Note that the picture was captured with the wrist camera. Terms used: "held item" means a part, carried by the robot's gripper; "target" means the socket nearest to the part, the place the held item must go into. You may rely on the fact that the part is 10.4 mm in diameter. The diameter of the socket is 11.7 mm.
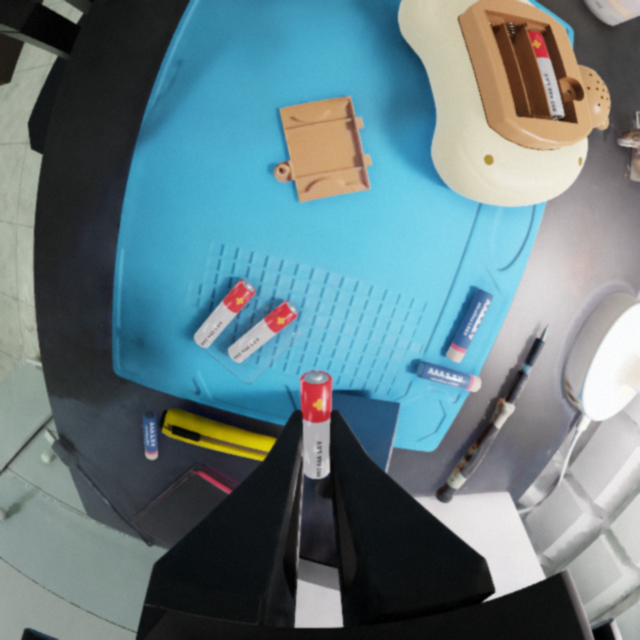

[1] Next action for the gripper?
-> Move the part 5.4 mm right and 3.6 mm to the near side. Then push it straight in.
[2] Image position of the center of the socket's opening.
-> (330, 487)
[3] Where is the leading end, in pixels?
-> (316, 470)
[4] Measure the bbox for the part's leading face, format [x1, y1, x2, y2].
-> [303, 461, 329, 480]
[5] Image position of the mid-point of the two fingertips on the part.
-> (316, 422)
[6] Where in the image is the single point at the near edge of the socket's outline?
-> (330, 499)
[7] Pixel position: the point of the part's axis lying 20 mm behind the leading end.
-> (316, 432)
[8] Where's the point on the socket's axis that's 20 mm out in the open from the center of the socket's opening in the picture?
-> (330, 453)
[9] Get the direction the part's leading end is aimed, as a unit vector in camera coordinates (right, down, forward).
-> [0.00, 0.95, 0.33]
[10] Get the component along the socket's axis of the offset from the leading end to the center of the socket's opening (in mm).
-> 6.8
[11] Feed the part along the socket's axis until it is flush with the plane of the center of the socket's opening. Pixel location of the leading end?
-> (316, 481)
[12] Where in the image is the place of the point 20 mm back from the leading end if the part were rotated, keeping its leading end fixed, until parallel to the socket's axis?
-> (315, 433)
